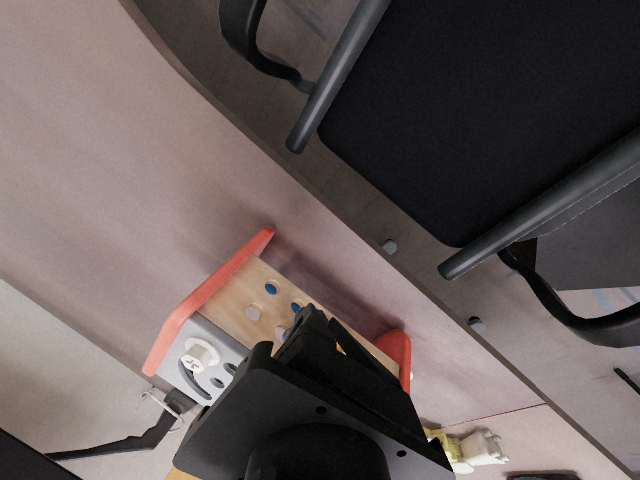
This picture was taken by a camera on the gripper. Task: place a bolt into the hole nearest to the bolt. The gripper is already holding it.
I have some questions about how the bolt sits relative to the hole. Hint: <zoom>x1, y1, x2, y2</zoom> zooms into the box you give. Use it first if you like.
<zoom>250, 290, 350, 390</zoom>
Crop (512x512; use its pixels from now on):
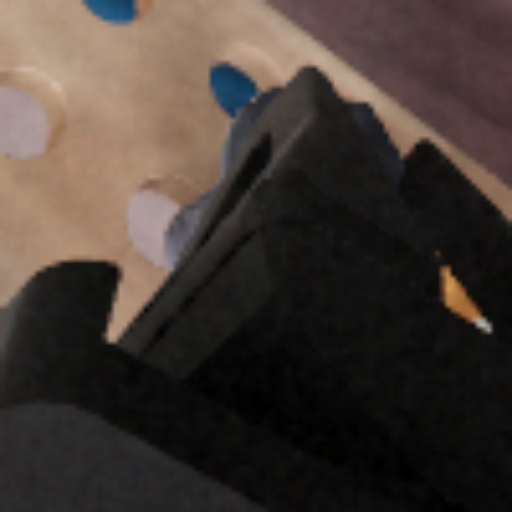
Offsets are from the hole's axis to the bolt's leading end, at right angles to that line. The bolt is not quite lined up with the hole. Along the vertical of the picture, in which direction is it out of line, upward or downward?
Downward
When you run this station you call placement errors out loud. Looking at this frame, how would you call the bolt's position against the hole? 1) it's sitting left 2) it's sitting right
2
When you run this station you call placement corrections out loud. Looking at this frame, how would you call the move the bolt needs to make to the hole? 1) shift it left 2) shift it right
1
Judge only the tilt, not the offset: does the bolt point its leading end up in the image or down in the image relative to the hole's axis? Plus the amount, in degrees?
Can't tell exactly from this view: somewhere between 24° up and 4° down. I'd look again from closer, or from another side.
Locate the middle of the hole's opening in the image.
[170, 221]
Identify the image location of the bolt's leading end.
[196, 248]
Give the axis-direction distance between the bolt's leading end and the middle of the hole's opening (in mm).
1 mm
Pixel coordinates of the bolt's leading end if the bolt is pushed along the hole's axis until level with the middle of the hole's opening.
[195, 249]
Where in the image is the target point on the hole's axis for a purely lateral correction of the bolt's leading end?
[171, 220]
